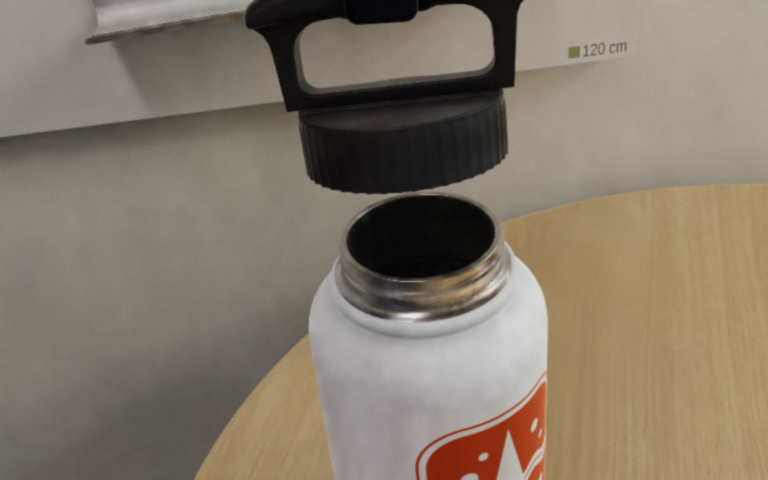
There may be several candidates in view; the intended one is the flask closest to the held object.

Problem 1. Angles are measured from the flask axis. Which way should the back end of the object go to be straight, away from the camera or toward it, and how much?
Toward the camera, 11.3 degrees.
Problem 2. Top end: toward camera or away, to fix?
toward
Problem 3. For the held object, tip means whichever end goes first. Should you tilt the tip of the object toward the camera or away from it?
away
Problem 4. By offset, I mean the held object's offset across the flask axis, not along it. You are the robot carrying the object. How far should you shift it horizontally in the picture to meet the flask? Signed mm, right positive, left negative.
+2.2 mm
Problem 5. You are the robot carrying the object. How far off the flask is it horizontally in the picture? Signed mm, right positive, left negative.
-2.2 mm
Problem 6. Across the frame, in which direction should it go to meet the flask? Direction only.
right
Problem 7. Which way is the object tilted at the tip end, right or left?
Right
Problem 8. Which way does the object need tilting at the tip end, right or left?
Left
